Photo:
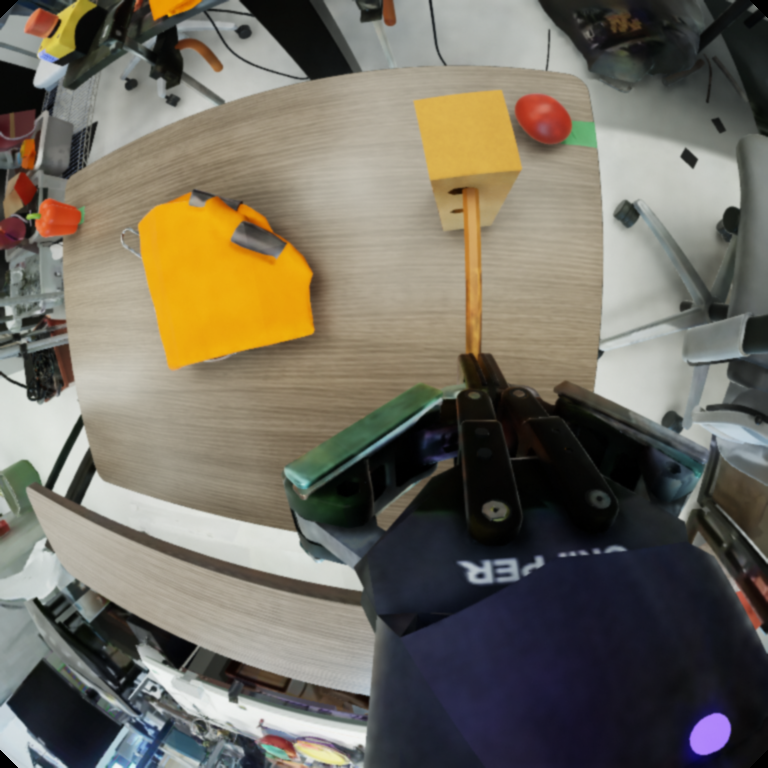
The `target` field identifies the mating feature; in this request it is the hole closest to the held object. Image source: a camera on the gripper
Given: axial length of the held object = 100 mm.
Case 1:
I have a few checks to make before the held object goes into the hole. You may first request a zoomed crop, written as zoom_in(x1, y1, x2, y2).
zoom_in(420, 170, 520, 270)
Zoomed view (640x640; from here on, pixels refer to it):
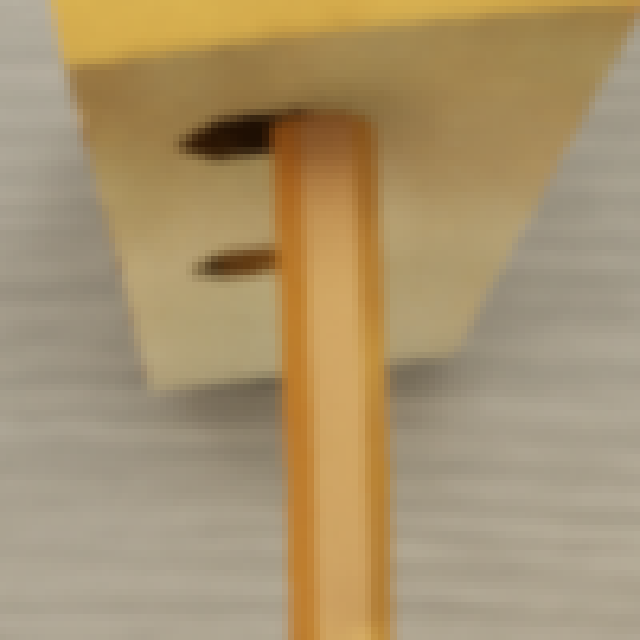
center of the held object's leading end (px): x=322, y=118
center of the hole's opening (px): x=258, y=134
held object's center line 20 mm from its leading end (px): x=335, y=387
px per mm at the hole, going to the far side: 3.4
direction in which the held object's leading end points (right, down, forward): [-0.04, -0.96, -0.28]
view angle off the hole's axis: 75°

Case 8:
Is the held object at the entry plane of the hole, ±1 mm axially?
yes
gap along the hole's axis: 0 mm
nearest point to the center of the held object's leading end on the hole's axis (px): x=259, y=141
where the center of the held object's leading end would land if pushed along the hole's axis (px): x=321, y=111
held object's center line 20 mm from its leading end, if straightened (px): x=370, y=384

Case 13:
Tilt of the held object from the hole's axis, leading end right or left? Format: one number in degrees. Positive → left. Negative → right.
-7

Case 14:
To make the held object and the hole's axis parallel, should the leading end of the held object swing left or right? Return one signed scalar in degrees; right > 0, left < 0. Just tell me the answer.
-7

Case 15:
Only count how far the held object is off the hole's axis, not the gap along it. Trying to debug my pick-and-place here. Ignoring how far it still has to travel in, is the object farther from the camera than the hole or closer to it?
Closer

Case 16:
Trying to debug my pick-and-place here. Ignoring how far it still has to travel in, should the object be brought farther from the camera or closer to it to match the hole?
Farther
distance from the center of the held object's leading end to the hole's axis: 6 mm
